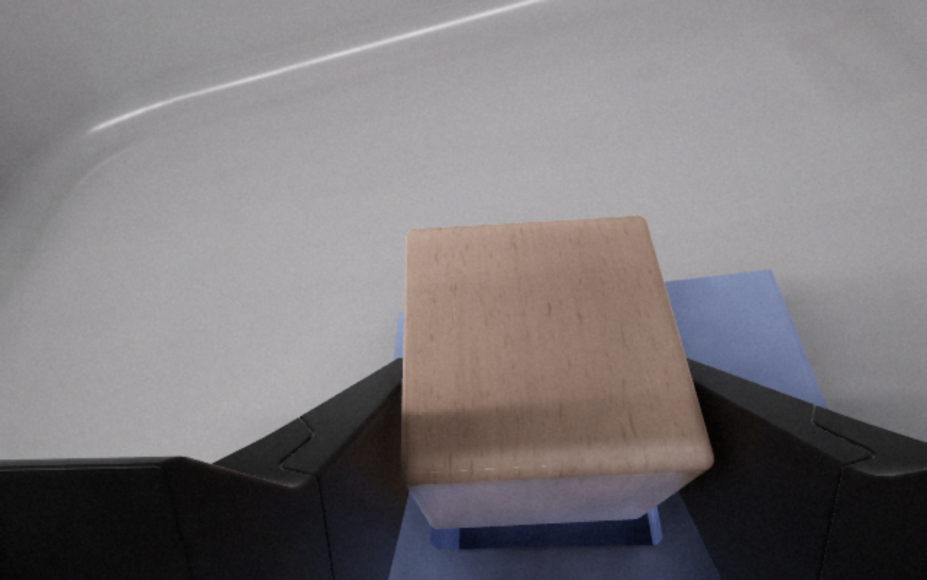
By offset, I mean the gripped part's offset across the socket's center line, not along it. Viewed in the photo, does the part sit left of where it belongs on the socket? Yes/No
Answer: Yes
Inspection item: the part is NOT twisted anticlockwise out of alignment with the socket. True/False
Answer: False
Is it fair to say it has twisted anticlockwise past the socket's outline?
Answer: Yes
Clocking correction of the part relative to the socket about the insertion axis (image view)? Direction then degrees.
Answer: CW 3 deg
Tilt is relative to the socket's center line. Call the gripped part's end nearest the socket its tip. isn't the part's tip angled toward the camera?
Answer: no
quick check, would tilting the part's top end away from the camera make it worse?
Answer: no
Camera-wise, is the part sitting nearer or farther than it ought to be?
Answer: farther
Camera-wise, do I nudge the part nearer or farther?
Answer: nearer
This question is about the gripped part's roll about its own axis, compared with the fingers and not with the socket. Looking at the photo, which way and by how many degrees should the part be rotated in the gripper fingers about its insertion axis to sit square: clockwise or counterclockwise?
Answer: clockwise, 2°
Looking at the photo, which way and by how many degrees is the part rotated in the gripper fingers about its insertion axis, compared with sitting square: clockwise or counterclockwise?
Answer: counterclockwise, 2°
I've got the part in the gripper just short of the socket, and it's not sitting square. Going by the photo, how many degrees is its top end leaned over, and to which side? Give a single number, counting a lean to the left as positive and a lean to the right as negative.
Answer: -9°
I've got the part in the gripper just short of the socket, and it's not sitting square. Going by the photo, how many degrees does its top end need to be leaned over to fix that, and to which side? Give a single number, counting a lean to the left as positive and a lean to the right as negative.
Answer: 9°
